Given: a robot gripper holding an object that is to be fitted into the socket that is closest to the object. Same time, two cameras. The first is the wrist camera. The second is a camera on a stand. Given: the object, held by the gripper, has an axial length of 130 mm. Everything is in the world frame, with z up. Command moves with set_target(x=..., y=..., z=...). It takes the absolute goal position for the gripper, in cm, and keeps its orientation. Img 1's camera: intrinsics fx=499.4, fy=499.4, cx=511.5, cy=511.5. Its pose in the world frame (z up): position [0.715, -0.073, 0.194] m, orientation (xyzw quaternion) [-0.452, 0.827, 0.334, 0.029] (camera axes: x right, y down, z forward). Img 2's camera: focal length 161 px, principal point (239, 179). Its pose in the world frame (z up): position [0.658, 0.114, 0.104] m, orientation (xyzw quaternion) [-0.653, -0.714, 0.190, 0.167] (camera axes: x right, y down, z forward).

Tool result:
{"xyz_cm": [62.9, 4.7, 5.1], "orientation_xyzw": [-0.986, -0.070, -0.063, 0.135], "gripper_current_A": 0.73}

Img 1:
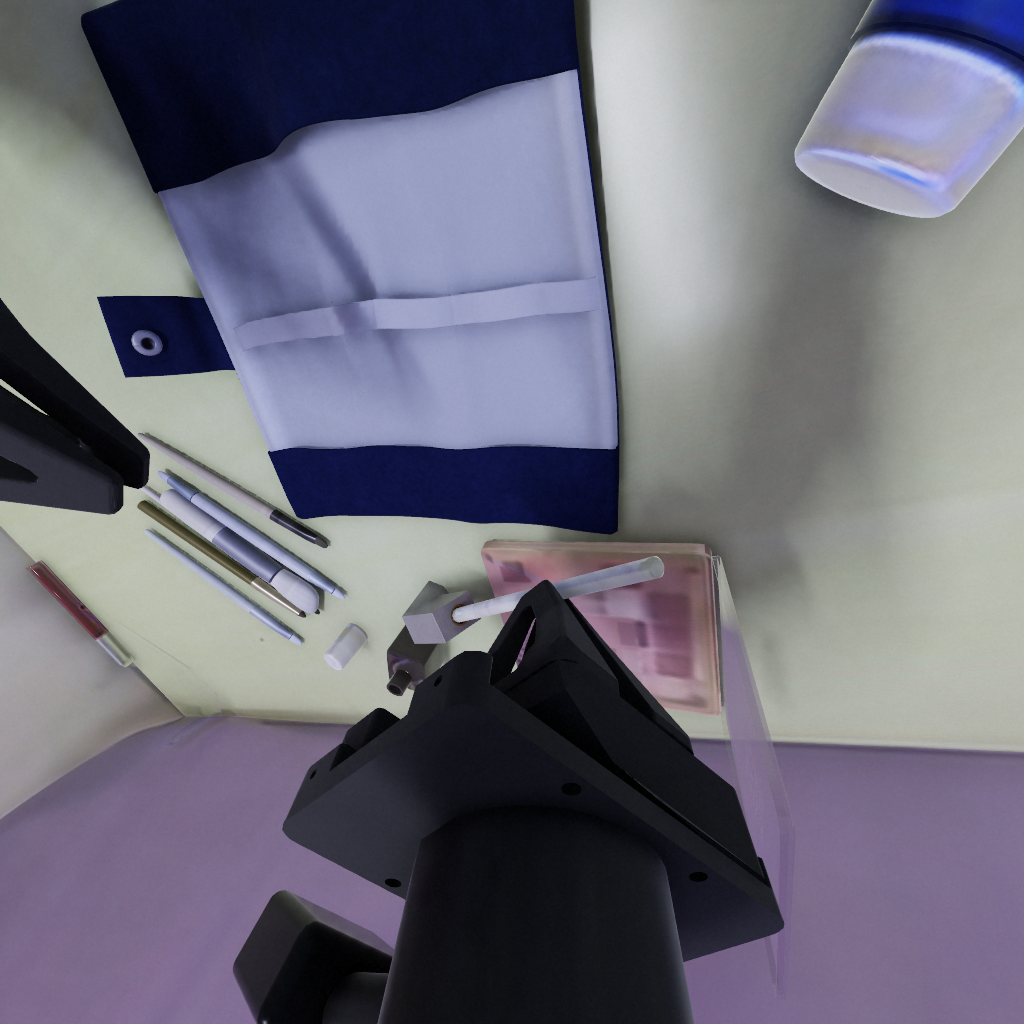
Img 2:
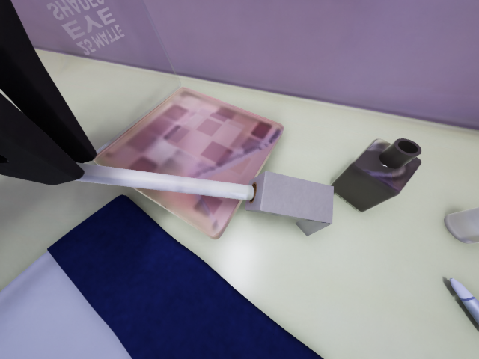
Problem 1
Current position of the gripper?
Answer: [62.9, 4.7, 5.1]
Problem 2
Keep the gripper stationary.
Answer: set_target(x=62.9, y=4.7, z=5.1)
